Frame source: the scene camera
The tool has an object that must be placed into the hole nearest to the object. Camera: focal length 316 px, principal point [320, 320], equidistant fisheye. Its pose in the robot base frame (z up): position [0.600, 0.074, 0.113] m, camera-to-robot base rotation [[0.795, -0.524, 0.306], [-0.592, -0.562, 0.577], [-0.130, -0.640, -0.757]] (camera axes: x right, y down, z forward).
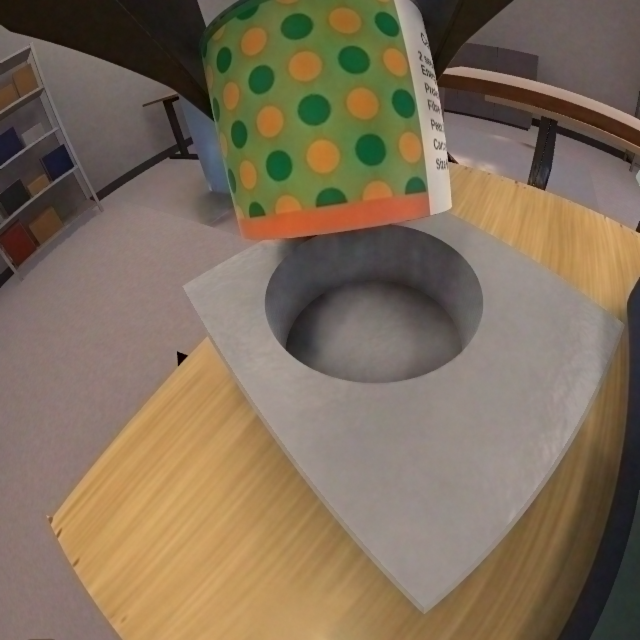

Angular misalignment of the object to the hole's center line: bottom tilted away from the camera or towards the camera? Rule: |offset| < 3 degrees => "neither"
towards
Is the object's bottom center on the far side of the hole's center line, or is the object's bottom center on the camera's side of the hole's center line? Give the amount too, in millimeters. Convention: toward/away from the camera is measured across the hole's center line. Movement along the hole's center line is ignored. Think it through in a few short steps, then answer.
Bottom at [345, 215], hole at [373, 284]
Gap along the axis ≈ 15.1 mm
Pushed straight in, it lands at [349, 255]
Its miss has a component of 29.8 px away from the camera
Scale that way ≈ 2.16 px/mm
Offset = 29.8 / 2.16 = 13.8 mm
So: 13.8 mm to the far side
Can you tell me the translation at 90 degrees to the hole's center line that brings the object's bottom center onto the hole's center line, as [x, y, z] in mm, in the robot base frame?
[-3.6, -15.0, 0.0]
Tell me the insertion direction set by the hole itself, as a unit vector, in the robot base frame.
[0.00, 0.00, -1.00]
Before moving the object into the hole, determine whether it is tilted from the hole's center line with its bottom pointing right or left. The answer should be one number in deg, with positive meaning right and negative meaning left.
5
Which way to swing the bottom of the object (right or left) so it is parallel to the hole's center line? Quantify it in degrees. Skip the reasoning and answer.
5 degrees left
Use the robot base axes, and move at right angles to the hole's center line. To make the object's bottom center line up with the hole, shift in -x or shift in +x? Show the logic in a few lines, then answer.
Move right ≈ 6.9 mm, along [0.77, -0.64, 0.00]
Move away from the camera ≈ -13.8 mm, along [0.64, 0.77, 0.00]
x: 6.9 × 0.77 + -13.8 × 0.64 = -3.5 mm
So: -x
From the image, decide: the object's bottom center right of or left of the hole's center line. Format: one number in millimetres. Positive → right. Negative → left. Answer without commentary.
-6.9
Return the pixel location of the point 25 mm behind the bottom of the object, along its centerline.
[331, 130]
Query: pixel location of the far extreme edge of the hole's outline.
[367, 223]
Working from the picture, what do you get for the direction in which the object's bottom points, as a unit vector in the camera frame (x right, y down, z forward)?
[0.17, 0.90, 0.41]
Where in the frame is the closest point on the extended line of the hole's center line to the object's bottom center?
[373, 241]
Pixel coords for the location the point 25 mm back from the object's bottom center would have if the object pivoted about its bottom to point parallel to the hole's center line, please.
[336, 132]
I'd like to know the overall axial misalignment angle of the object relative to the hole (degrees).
25
